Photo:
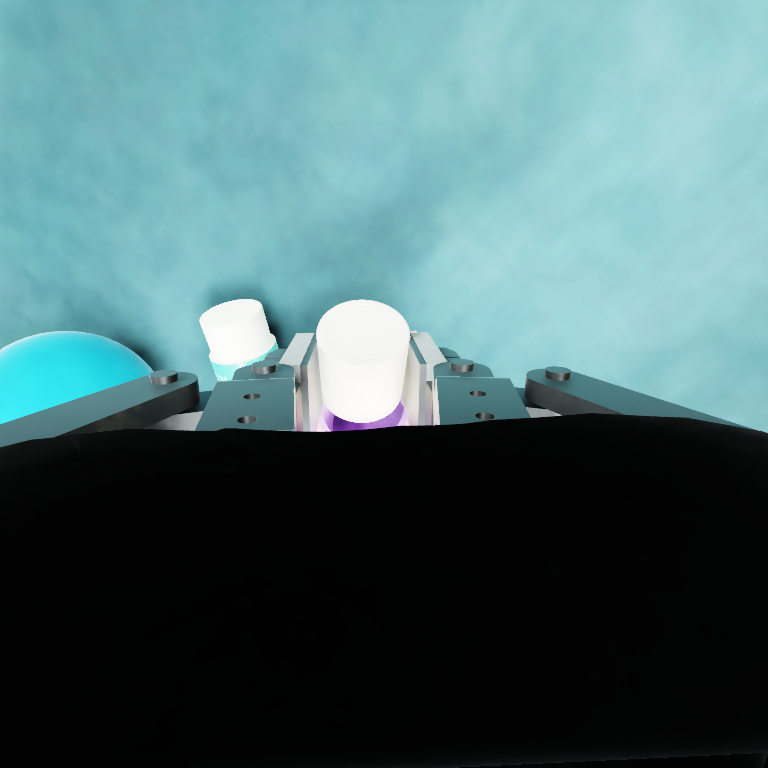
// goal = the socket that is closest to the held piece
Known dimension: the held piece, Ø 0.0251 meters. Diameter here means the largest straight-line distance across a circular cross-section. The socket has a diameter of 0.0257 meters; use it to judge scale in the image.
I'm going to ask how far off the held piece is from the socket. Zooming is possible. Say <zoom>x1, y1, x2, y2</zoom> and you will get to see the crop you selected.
<zoom>260, 290, 460, 490</zoom>
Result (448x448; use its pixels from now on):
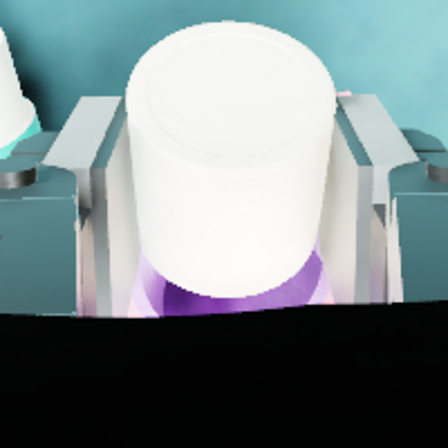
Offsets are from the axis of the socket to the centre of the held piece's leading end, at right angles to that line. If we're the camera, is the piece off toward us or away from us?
away from us
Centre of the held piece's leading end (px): (227, 221)
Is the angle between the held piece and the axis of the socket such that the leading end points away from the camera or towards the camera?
Towards
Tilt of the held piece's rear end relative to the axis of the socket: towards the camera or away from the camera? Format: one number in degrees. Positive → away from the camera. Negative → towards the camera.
8
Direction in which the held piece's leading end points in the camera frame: [-0.06, 0.60, 0.80]
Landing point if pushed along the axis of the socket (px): (231, 233)
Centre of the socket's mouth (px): (230, 258)
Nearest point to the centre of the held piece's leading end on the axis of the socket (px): (226, 246)
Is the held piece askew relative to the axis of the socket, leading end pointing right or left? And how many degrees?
Left, 13°
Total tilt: 15°
